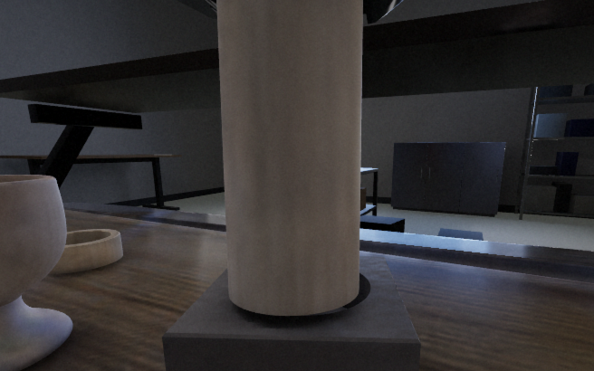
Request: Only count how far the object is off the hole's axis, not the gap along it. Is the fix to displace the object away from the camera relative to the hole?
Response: Yes
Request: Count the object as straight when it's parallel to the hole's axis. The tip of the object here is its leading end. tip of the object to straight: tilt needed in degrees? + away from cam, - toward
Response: +5°
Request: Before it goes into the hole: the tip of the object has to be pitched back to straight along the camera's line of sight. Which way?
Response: Away from the lens
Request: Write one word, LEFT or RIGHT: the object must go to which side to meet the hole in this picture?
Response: RIGHT
